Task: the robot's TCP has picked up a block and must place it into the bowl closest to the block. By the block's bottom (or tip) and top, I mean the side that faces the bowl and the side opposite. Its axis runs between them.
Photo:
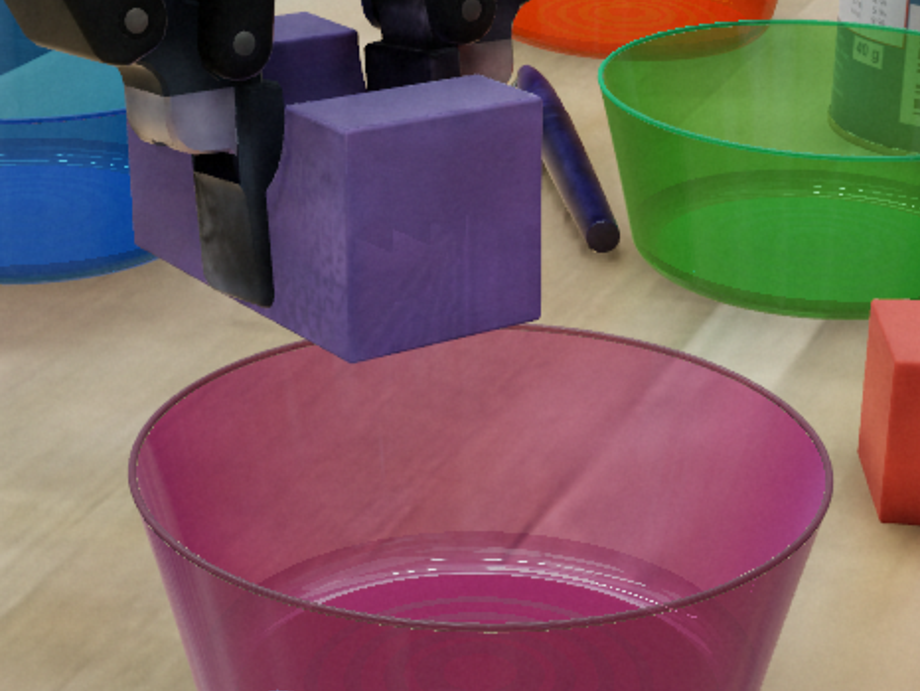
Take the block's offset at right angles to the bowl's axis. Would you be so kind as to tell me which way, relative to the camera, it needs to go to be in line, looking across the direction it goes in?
Toward the camera

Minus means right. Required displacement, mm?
-26.6 mm

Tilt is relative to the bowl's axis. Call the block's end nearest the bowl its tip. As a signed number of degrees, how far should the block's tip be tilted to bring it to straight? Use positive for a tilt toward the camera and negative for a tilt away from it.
-3°

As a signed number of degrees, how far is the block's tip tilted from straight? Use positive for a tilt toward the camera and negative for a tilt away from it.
+3°

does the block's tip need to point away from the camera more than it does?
yes
